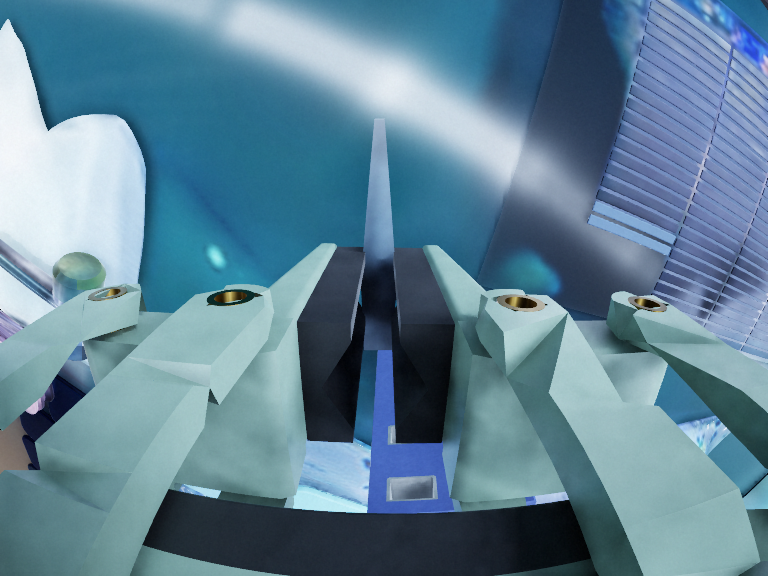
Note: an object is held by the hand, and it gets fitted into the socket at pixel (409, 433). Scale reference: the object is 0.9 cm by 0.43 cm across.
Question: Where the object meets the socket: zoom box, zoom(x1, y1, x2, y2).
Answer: zoom(250, 230, 530, 510)
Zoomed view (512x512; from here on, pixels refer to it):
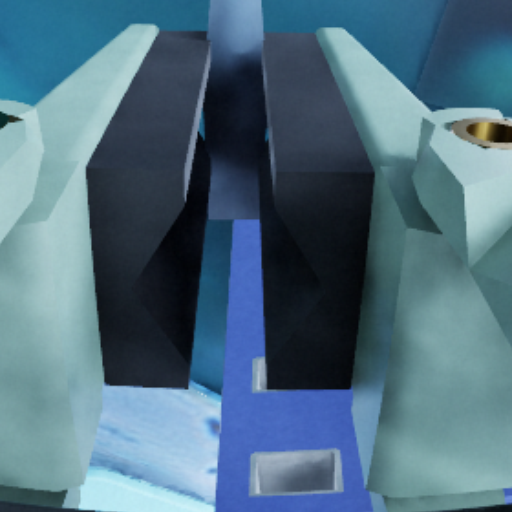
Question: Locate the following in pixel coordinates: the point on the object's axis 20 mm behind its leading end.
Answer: [235, 98]
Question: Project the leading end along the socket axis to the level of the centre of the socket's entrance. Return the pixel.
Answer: [249, 347]
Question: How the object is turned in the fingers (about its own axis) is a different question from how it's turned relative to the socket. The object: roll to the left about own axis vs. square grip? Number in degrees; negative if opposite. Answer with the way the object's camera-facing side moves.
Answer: -1
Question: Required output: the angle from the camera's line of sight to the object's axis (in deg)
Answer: 53
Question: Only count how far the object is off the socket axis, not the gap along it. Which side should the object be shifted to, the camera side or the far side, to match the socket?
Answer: The camera side, 7.1 mm.
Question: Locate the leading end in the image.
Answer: [234, 212]
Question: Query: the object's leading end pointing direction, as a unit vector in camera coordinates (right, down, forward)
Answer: [-0.01, 0.88, 0.47]
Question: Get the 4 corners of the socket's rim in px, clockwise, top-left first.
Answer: [257, 359], [326, 355], [328, 386], [257, 390]
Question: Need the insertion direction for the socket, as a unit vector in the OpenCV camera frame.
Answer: [0.08, 0.90, 0.43]
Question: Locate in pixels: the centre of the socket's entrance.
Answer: [292, 372]
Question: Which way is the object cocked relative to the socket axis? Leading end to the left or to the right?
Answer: Left
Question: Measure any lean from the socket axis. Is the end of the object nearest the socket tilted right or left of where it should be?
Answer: left
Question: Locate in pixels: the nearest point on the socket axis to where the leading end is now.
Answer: [284, 235]
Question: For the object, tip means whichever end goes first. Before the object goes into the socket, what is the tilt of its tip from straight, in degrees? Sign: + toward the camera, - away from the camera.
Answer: -3°
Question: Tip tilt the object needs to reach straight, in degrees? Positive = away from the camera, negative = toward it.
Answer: -3°
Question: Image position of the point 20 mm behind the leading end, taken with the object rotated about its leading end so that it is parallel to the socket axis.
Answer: [222, 96]
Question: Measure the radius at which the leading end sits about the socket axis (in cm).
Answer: 1.01
